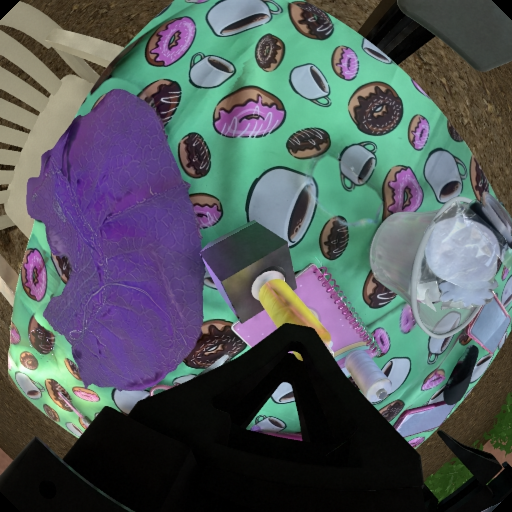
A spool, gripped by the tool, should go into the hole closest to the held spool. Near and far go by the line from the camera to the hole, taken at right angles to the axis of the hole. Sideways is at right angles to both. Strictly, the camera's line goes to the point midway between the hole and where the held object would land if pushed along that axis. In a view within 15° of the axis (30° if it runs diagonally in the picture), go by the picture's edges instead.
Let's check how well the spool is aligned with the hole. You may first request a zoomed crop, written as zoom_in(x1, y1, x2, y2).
zoom_in(200, 220, 340, 360)
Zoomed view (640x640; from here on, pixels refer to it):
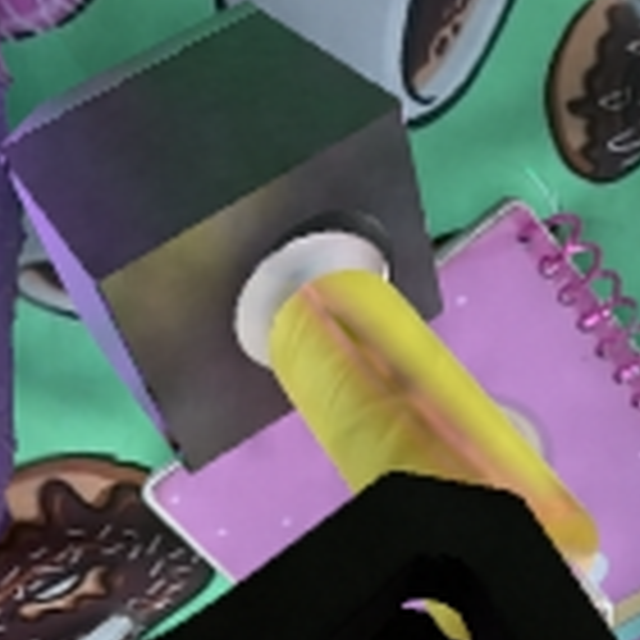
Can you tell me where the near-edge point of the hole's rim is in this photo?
(270, 245)
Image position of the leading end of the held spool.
(311, 301)
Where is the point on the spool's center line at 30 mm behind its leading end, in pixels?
(413, 437)
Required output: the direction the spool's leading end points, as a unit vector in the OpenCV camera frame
[-0.36, -0.44, 0.82]
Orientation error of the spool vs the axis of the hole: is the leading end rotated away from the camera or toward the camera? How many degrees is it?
away, 6°
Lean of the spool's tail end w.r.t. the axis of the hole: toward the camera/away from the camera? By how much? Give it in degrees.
toward, 6°
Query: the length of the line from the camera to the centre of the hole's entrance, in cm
16.0 cm
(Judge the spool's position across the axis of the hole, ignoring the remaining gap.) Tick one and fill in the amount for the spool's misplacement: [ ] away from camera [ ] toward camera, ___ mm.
Toward camera, 6 mm
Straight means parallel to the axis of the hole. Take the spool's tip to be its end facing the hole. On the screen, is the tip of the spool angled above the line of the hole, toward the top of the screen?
Yes
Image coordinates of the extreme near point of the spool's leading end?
(264, 255)
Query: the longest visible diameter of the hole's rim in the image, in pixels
184 px
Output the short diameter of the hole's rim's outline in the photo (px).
126 px
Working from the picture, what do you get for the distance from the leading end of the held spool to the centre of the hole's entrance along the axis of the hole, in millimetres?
6 mm
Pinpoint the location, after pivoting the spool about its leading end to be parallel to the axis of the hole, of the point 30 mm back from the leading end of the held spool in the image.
(444, 429)
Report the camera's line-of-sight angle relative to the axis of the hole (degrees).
48°
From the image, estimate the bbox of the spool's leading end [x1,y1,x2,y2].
[233, 228, 386, 369]
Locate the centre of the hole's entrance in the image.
(318, 293)
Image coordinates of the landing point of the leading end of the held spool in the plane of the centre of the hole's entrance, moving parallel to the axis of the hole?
(290, 280)
